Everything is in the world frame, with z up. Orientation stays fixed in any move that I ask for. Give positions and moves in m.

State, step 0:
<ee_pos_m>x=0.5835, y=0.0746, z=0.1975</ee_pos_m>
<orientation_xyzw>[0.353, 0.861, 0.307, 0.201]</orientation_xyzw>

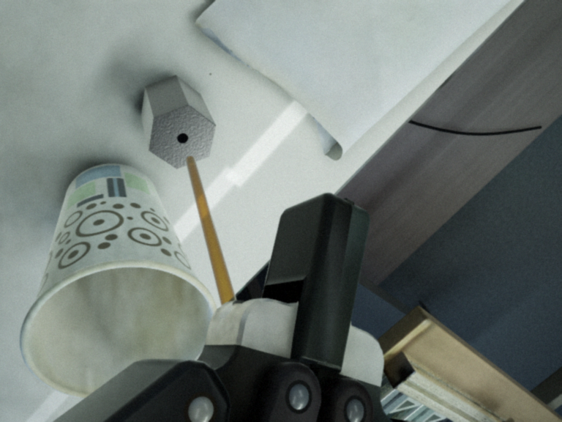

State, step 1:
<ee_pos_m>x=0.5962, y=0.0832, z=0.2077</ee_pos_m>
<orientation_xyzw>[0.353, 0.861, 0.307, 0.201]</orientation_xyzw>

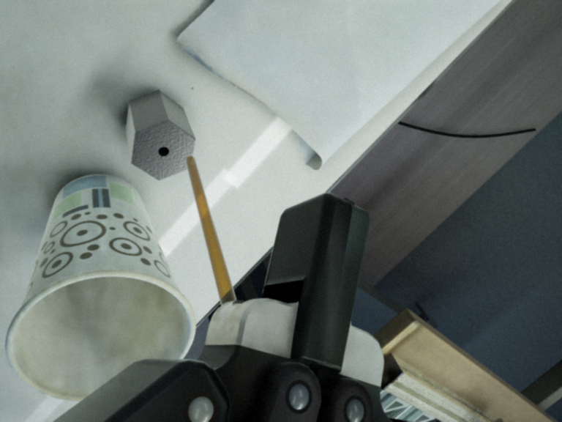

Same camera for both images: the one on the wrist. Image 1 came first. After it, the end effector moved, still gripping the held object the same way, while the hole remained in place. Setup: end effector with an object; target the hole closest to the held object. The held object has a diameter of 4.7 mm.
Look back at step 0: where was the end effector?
x=0.5835, y=0.0746, z=0.1975

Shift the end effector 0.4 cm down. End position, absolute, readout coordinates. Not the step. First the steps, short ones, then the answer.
Now at x=0.5962, y=0.0832, z=0.2077
Move by x=0.0000, y=0.0000, z=-0.0040
x: 0.5962 + 0.0000 = 0.5962
y: 0.0832 + 0.0000 = 0.0832
z: 0.2077 - 0.0040 = 0.2037
Answer: x=0.5962, y=0.0832, z=0.2037
